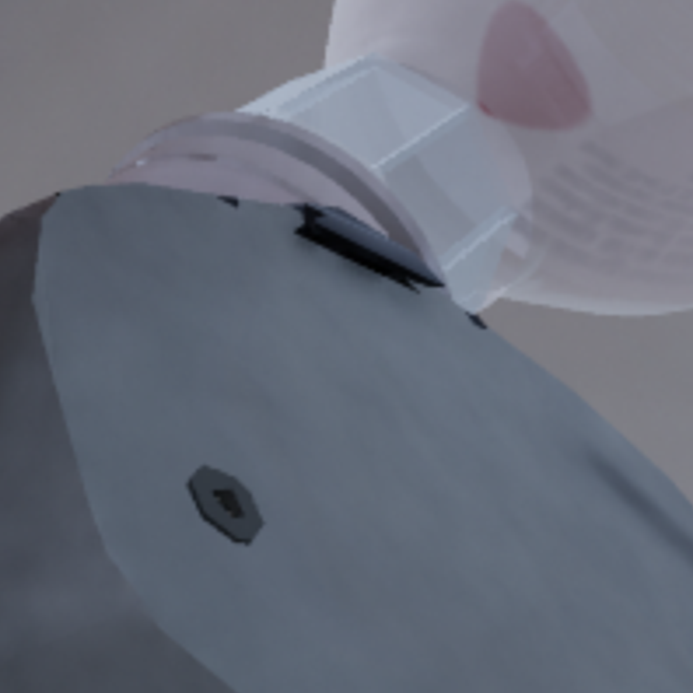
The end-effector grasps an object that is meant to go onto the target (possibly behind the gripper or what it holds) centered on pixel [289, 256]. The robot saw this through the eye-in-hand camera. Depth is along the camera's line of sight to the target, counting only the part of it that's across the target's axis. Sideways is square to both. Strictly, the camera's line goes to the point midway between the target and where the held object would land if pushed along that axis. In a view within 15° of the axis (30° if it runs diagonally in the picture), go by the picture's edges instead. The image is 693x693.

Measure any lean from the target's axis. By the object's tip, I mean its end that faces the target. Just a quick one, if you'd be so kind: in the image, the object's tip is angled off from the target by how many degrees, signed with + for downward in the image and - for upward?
-8°
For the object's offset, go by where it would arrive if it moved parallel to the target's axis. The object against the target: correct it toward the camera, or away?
away
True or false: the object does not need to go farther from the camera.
False
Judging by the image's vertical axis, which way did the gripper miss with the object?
Down
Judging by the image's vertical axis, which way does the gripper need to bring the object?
Up
